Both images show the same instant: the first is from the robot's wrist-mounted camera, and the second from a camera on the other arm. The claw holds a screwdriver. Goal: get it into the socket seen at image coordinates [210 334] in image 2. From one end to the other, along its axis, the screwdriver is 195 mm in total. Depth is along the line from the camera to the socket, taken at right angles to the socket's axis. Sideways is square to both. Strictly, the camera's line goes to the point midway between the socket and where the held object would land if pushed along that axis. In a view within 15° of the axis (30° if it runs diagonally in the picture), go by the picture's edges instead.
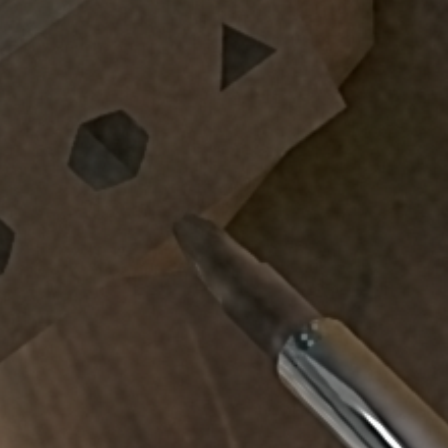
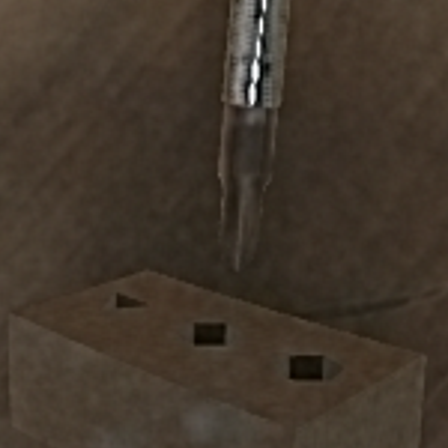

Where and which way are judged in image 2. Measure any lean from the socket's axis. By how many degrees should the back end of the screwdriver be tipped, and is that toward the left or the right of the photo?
4°, toward the left.
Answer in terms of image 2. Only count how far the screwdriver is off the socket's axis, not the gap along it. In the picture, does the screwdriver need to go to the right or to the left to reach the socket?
It needs to go to the left.
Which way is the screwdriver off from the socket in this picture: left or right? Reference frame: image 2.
right
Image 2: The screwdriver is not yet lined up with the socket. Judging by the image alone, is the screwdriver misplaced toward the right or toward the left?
Toward the right
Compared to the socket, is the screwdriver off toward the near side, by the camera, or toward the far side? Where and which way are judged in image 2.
Toward the far side, 5.7 mm.
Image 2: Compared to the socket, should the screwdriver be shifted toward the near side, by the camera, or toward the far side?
Toward the near side, 5.7 mm.
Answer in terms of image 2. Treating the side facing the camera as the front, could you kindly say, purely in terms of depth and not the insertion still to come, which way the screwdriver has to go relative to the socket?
Toward the front
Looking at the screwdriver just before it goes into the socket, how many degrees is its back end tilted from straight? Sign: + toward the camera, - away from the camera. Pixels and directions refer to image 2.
-5°
